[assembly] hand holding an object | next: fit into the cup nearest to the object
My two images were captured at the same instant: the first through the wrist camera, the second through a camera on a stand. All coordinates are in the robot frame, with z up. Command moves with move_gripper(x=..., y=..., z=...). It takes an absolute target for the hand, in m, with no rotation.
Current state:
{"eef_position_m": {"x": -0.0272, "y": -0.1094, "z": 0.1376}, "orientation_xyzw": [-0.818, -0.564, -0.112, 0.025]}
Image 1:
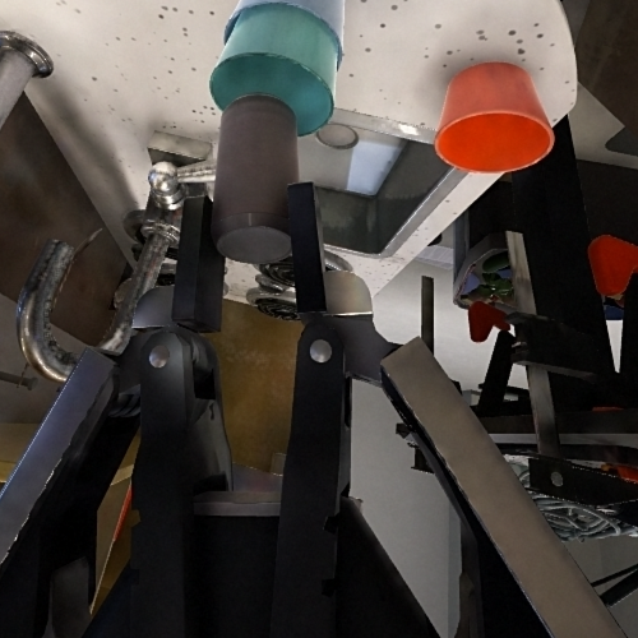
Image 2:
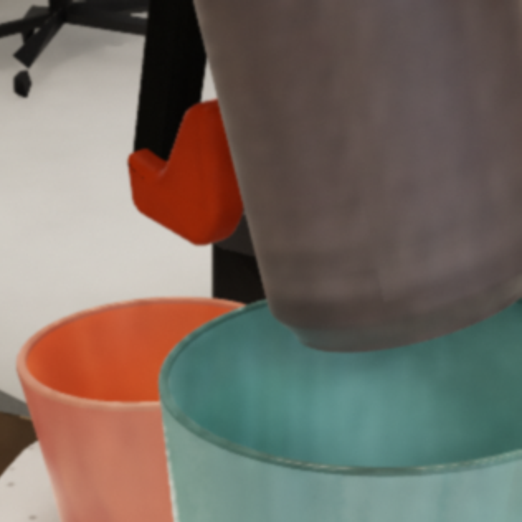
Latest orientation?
[-0.818, -0.564, -0.112, 0.025]
